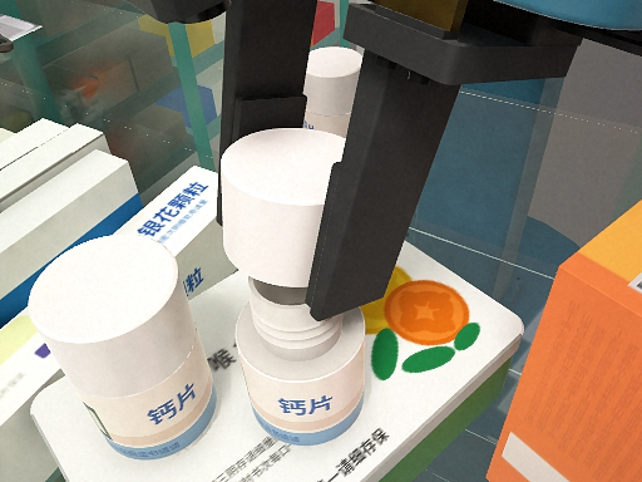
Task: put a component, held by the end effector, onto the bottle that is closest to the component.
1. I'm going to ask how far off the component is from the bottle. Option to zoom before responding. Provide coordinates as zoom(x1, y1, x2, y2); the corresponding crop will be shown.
zoom(200, 100, 440, 340)
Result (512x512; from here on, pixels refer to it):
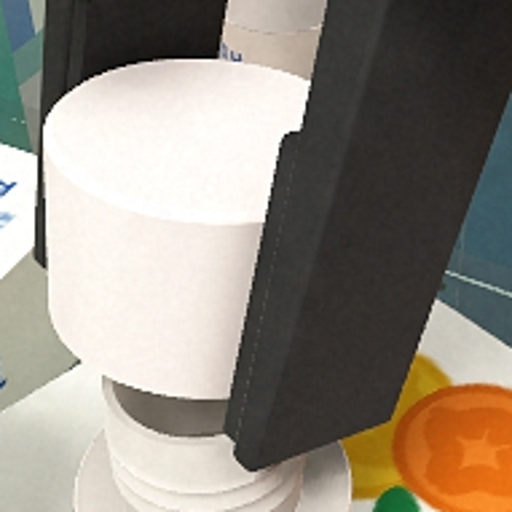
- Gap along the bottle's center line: 3.8 mm
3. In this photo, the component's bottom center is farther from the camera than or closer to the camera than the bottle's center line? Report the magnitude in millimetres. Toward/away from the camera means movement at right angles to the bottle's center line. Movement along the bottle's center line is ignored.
8.9 mm farther
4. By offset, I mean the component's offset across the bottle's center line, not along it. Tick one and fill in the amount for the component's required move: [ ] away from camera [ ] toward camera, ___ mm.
Toward camera, 8.9 mm
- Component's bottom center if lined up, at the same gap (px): [198, 349]
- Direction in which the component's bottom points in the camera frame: [-0.07, 0.80, 0.59]
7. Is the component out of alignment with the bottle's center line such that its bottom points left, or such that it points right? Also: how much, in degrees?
7 degrees left
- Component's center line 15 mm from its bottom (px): [205, 208]
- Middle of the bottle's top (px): [200, 369]
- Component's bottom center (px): [200, 302]
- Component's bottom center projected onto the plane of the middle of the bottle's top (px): [202, 322]
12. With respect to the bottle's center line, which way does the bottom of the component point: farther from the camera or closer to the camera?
Closer
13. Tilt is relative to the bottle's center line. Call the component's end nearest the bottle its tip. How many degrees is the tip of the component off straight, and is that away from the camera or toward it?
6°, toward the camera
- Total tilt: 10 degrees
